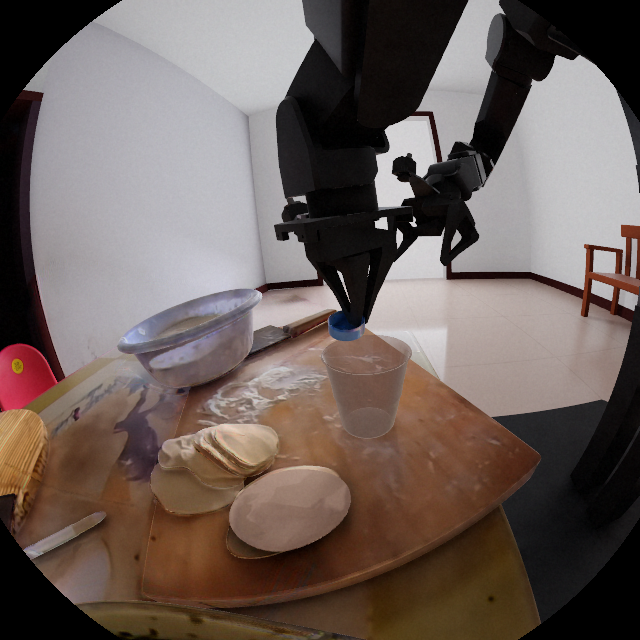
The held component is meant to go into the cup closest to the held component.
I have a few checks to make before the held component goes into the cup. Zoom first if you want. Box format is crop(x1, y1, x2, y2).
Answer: crop(270, 250, 440, 420)
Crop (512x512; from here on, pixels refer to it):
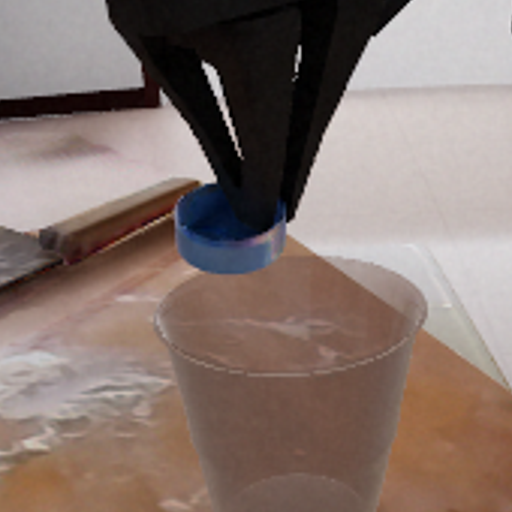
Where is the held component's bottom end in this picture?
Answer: (231, 243)
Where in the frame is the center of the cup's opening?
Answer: (289, 304)
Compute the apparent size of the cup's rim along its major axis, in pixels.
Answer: 267
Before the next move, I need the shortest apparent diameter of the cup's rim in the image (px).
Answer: 114
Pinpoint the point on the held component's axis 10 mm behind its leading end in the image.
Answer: (230, 216)
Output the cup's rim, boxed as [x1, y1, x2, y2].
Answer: [156, 256, 423, 371]
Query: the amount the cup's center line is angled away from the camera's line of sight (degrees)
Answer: 65
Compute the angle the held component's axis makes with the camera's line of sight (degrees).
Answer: 54
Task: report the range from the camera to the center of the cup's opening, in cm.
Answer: 21.1 cm
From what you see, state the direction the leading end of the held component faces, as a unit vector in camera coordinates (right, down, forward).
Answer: [0.09, 0.84, 0.54]
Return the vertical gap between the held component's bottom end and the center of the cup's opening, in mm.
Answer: 6.8
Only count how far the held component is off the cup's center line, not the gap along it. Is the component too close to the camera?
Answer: No.
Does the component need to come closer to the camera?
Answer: Yes.
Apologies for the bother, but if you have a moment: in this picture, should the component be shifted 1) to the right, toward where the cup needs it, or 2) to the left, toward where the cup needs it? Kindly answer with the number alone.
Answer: 1
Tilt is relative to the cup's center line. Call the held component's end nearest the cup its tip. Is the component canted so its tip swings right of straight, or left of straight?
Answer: Left
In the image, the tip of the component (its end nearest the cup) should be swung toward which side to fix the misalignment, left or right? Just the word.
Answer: right
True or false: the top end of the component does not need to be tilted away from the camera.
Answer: False
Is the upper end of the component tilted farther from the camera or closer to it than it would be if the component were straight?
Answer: closer
